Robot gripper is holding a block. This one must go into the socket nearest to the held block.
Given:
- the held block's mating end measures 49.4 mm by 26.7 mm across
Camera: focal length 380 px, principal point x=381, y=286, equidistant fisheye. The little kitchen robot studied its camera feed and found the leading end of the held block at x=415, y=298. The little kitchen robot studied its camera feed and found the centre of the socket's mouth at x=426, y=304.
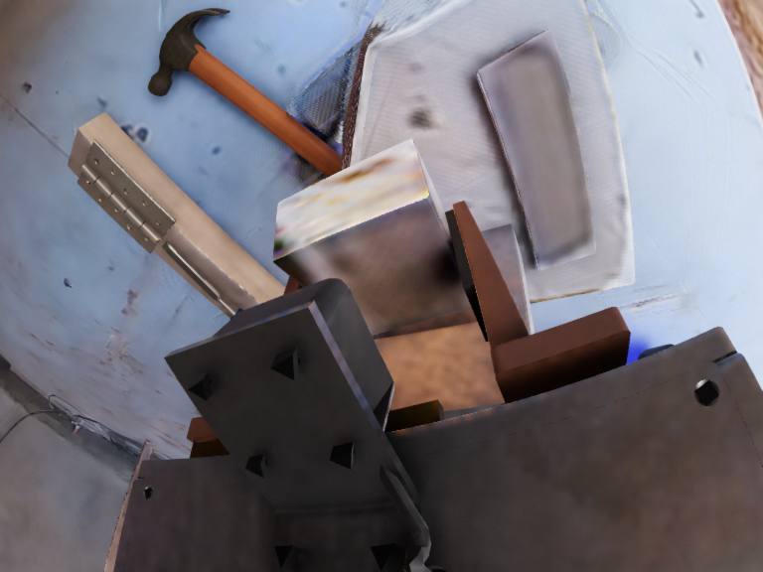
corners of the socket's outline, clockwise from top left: x=376, y=292, x=485, y=266, x=489, y=319, x=364, y=343
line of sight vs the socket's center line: 49°
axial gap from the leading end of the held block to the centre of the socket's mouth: 5 mm
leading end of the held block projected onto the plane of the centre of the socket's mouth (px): x=419, y=305
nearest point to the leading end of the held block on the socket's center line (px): x=422, y=297

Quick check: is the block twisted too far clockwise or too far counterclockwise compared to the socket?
counterclockwise

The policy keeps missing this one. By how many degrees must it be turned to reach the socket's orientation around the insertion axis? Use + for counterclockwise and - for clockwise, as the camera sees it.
-9°

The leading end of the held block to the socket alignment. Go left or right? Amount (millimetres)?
right, 3 mm

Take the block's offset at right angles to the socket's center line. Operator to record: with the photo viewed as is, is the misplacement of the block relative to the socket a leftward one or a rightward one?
Leftward

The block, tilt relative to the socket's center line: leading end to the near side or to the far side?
far side

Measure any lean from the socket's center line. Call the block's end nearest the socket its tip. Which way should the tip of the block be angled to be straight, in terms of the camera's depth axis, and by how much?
Toward the camera, 18°

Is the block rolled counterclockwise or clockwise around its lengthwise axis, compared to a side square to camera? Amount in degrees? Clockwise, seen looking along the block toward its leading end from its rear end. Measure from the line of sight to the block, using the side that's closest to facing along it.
clockwise, 22°

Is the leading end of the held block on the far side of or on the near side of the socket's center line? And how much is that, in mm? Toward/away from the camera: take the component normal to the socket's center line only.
far side, 2 mm

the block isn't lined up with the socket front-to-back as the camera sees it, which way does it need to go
forward, toward the camera
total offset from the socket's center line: 3 mm
